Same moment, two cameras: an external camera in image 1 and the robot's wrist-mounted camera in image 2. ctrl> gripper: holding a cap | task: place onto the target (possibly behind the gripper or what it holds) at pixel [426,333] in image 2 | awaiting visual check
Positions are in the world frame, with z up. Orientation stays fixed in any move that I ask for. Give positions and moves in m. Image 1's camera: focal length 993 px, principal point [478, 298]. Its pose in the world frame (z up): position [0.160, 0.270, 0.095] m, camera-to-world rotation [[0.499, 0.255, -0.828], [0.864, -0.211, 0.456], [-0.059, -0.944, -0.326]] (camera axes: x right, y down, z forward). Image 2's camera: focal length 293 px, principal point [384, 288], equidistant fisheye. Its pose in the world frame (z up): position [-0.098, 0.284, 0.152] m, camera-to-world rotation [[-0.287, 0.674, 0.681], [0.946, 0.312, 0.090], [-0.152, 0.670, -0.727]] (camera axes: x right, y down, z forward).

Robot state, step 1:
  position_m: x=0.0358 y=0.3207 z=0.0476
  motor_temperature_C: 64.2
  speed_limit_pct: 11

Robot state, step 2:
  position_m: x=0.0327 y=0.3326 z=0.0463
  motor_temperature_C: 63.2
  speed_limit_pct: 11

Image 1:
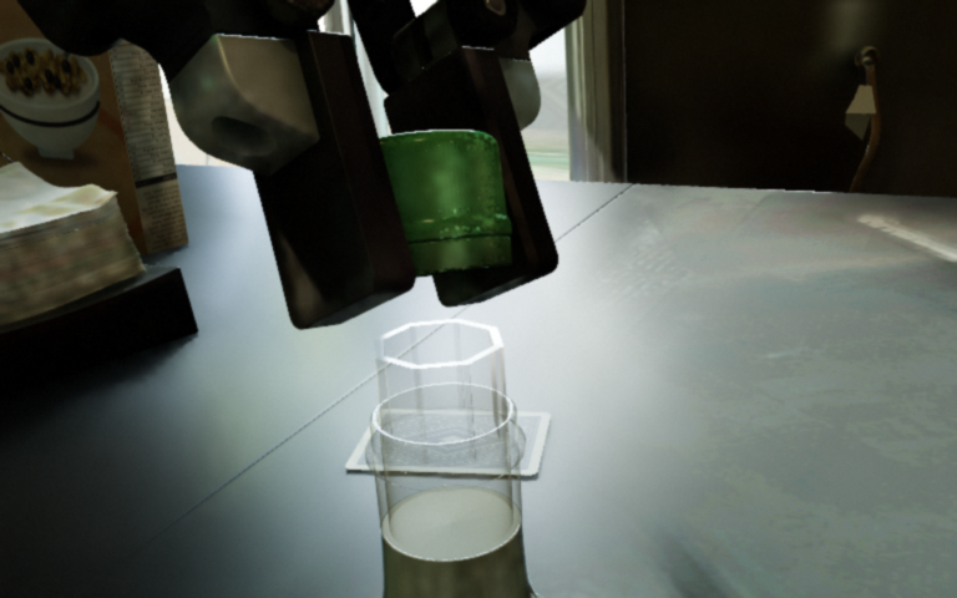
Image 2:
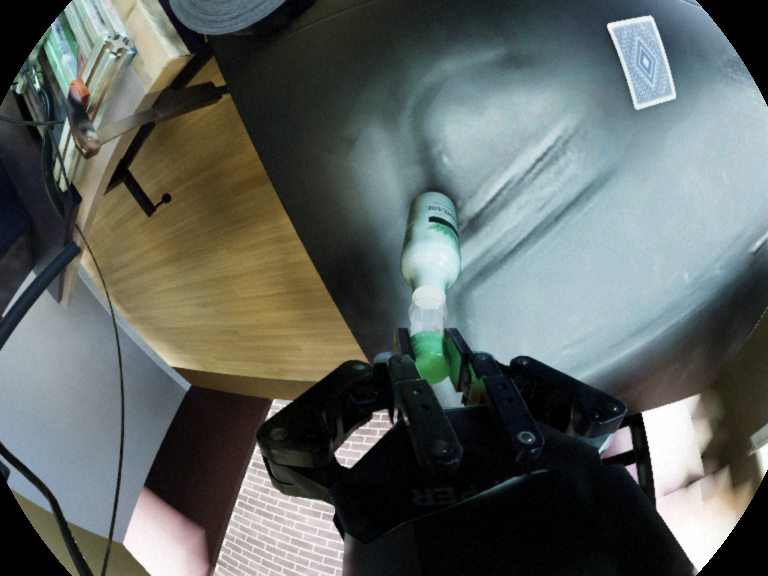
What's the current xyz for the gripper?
x=0.0327 y=0.3326 z=0.0463
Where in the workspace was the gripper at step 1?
x=0.0358 y=0.3207 z=0.0476
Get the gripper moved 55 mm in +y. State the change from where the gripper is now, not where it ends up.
x=0.0000 y=0.0550 z=0.0000
